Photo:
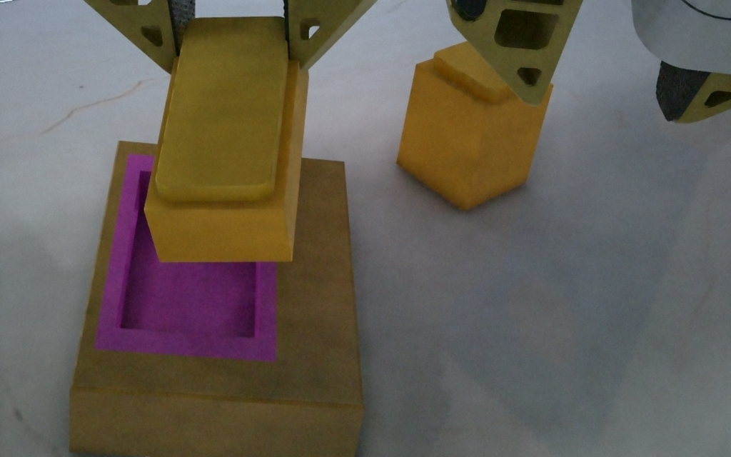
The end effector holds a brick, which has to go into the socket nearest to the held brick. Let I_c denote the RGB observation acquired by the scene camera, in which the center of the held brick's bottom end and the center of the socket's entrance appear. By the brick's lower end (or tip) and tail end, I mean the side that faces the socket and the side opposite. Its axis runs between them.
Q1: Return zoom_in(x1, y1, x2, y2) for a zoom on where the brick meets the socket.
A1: zoom_in(20, 7, 470, 457)
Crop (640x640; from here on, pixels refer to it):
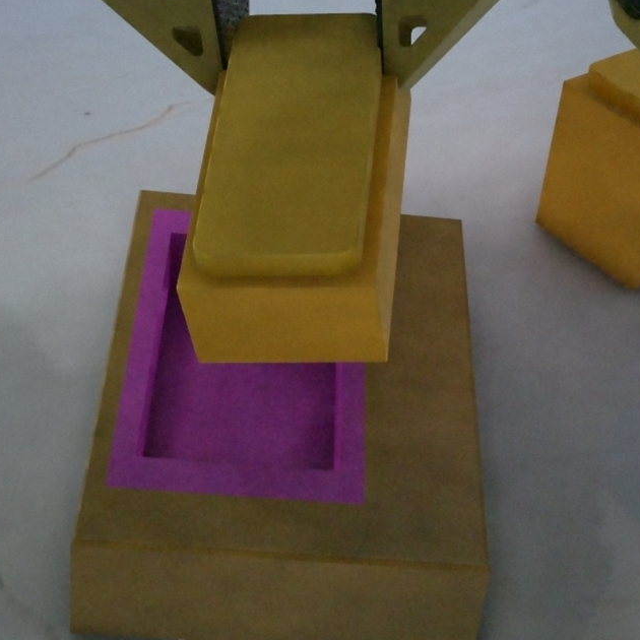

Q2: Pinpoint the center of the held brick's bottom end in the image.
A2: [311, 222]

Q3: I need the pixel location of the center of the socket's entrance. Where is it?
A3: [249, 342]

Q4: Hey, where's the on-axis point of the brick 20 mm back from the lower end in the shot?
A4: [295, 142]

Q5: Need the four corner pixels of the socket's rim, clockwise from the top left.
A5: [171, 232], [344, 248], [340, 471], [135, 456]

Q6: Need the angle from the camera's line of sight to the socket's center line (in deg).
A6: 52°

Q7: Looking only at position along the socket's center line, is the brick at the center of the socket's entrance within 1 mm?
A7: No

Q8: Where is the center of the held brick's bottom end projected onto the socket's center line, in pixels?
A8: [259, 226]

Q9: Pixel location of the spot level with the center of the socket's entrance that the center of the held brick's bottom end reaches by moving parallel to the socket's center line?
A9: [299, 338]

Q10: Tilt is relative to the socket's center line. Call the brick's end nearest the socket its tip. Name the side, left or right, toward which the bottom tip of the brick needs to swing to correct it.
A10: left

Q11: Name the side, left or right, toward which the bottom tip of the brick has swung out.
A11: right

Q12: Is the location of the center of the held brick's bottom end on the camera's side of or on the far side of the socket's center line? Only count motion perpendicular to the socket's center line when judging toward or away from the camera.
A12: Far side

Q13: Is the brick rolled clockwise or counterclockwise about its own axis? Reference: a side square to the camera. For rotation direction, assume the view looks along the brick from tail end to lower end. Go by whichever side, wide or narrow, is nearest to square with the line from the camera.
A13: Clockwise

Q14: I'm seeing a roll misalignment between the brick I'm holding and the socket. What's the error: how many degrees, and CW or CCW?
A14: 5° CW

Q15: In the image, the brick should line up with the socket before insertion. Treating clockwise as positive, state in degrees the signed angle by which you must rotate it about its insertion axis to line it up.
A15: -5°

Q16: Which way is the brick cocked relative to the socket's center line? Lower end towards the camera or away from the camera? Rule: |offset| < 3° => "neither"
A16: Away

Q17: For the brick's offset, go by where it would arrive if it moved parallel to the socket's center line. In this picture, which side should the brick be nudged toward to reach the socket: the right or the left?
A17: It should be nudged toward the left.

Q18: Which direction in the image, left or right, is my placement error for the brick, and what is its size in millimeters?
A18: Right, 9.2 mm
